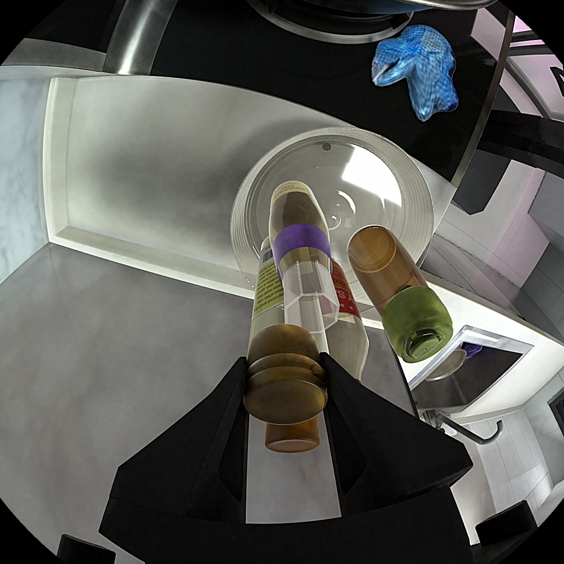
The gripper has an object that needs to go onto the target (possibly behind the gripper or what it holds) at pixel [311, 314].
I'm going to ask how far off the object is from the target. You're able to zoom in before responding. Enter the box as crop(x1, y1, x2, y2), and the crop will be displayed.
crop(180, 240, 410, 470)
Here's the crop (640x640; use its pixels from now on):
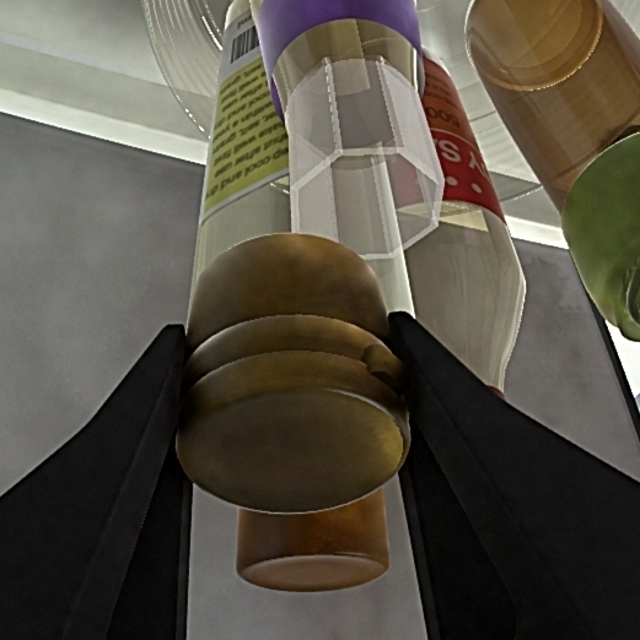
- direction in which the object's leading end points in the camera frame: [-0.03, -0.43, 0.90]
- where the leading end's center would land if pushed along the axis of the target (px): (286, 265)
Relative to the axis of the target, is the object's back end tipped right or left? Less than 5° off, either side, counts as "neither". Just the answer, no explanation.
neither
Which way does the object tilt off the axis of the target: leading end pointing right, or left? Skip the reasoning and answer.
left
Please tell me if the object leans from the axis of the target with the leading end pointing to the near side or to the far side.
far side
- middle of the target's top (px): (366, 208)
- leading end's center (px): (287, 307)
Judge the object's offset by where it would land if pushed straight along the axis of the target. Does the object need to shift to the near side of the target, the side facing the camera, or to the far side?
near
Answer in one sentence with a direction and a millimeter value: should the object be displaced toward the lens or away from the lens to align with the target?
It should be displaced 13 mm toward the lens.
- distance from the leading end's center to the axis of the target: 20 mm
